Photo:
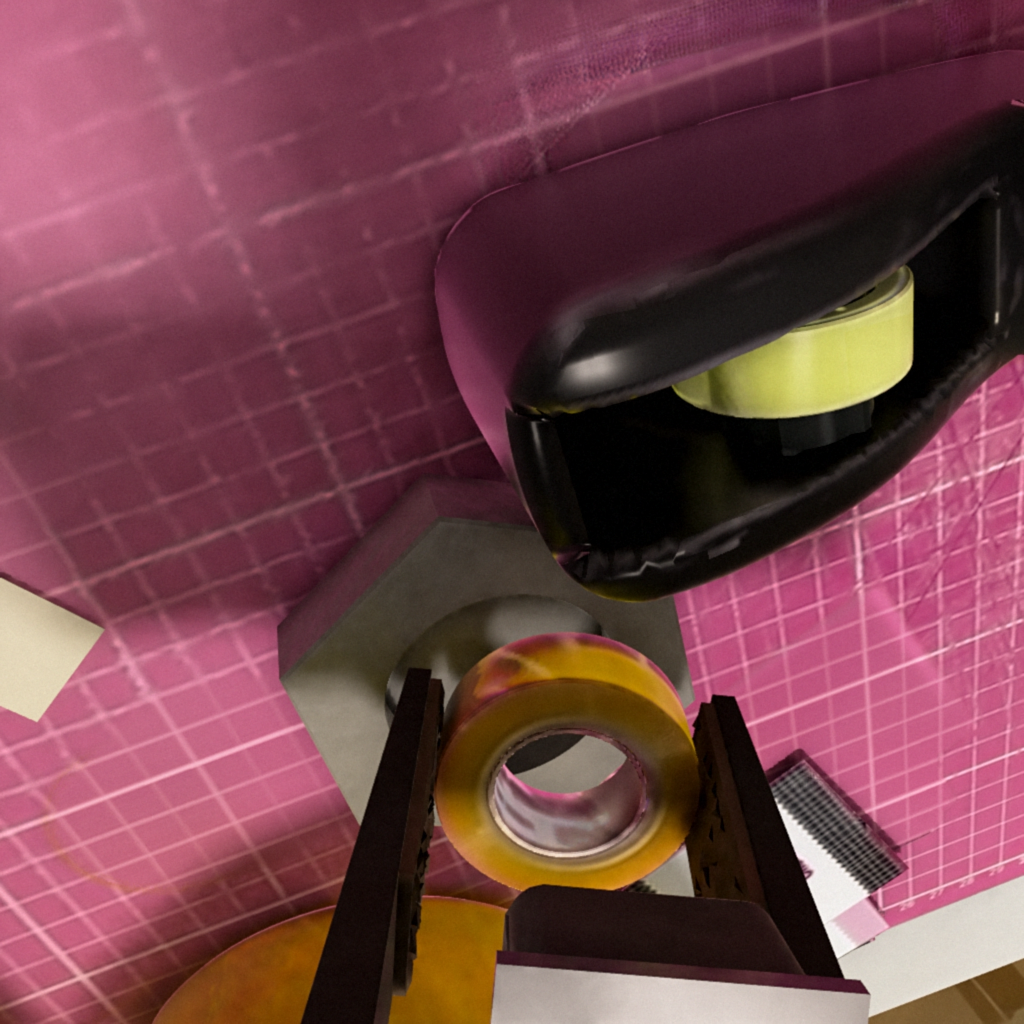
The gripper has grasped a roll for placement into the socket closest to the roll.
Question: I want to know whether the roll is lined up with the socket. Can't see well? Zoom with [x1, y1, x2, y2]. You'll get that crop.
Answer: [160, 350, 740, 930]
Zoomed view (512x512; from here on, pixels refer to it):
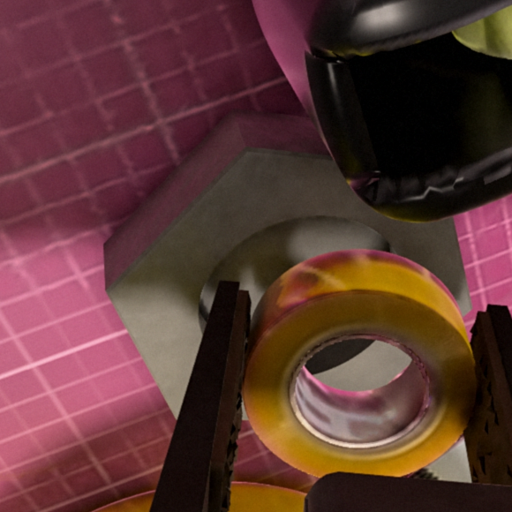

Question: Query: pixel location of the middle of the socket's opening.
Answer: (303, 302)

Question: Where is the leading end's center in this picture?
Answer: (356, 342)

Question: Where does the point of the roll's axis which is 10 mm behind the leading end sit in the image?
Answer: (358, 373)

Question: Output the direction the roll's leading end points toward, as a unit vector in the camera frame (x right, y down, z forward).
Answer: [0.01, -0.38, 0.92]

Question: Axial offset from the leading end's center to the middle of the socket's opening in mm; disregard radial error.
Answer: 18.1 mm

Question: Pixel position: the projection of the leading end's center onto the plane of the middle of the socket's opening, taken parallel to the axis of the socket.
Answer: (334, 286)

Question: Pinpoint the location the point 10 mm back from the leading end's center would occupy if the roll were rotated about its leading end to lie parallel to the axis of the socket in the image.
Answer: (370, 378)

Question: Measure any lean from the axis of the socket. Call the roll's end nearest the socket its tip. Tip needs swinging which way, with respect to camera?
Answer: Toward the camera.

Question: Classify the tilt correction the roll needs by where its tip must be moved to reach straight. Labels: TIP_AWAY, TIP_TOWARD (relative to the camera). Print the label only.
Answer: TIP_TOWARD

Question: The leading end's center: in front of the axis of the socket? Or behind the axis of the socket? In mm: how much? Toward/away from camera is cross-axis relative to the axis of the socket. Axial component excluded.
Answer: in front, 1.1 mm

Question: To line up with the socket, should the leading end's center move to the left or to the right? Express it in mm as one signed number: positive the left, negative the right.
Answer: 7.7

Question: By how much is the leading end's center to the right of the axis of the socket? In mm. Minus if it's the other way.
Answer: 7.7

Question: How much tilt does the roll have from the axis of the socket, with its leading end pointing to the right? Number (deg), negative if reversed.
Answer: 11
